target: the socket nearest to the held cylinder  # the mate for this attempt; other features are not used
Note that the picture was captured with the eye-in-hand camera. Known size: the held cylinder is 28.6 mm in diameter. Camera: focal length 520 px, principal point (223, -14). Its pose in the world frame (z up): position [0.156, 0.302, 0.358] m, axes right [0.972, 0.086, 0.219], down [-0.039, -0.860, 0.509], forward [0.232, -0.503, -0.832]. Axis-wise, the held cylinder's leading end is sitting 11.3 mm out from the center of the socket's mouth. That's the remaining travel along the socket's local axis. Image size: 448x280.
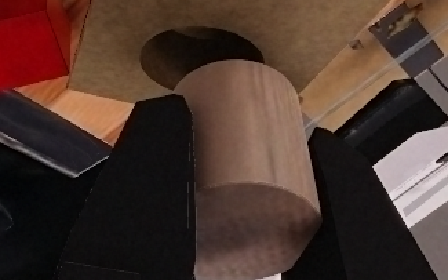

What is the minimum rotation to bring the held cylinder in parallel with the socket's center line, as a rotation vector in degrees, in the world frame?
[16, -2, 3]
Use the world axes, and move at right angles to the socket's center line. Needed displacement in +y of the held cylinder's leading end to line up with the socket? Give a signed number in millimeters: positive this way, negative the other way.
-0.9
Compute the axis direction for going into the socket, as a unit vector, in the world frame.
[0.23, 0.31, -0.92]
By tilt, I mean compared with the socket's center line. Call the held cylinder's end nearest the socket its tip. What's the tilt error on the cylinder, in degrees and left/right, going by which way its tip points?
3° left
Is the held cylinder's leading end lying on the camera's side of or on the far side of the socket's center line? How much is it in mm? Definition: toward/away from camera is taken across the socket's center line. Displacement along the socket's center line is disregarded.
camera's side, 0.6 mm
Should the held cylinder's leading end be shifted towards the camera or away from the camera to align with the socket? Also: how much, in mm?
away, 0.6 mm
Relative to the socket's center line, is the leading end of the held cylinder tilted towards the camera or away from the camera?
away
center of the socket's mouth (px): (202, 64)
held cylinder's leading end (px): (233, 108)
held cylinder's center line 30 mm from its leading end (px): (240, 236)
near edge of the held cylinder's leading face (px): (237, 58)
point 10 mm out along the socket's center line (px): (198, 102)
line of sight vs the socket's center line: 57 degrees
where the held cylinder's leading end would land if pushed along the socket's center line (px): (235, 65)
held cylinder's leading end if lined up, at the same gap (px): (198, 108)
